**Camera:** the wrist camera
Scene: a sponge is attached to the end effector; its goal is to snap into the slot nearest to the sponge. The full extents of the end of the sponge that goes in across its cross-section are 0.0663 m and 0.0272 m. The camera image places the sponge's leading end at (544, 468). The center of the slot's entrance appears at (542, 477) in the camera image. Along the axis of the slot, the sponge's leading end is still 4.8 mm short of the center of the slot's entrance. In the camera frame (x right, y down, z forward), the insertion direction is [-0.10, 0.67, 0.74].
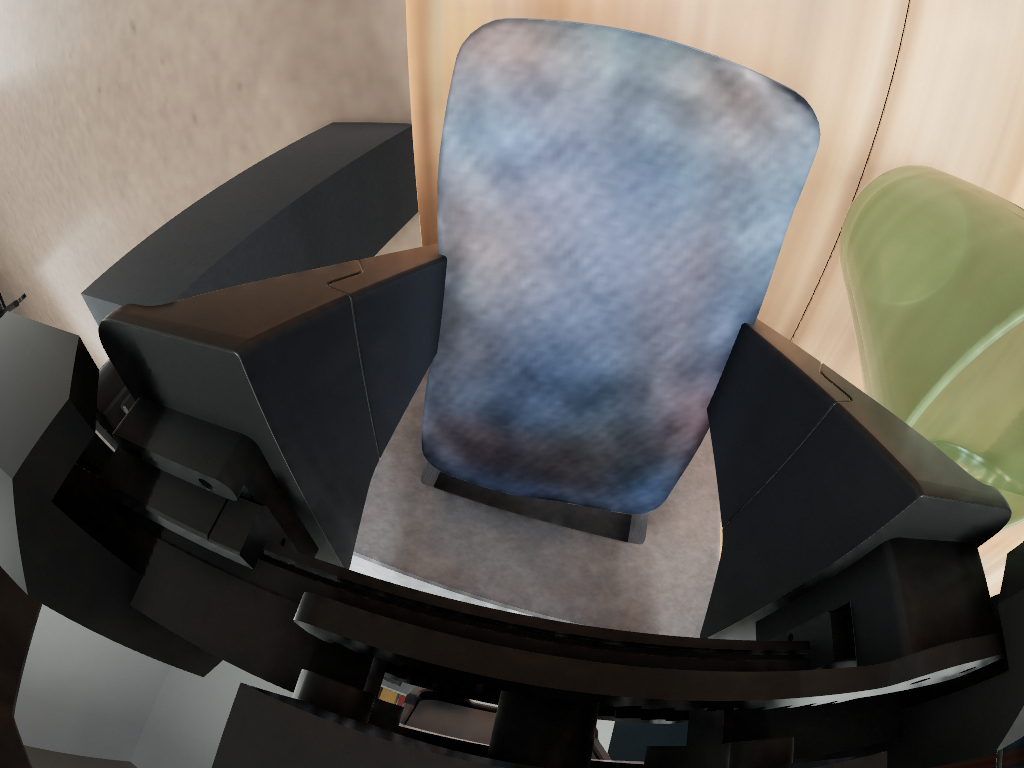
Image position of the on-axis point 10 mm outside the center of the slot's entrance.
(547, 459)

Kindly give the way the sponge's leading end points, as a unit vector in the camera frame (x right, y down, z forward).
[-0.15, 0.81, 0.57]

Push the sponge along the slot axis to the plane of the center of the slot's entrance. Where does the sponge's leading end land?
(541, 477)

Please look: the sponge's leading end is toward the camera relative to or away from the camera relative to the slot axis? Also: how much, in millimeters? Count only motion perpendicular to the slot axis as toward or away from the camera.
toward, 0.1 mm

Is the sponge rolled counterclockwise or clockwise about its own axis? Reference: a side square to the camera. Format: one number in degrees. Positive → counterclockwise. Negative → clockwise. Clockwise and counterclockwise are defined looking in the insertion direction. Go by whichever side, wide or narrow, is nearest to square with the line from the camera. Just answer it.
5

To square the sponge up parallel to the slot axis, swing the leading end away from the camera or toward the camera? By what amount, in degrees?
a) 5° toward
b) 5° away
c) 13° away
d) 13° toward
c

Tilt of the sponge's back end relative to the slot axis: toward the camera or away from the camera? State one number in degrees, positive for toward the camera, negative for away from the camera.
-13

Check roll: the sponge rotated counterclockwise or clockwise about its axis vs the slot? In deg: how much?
counterclockwise, 5°
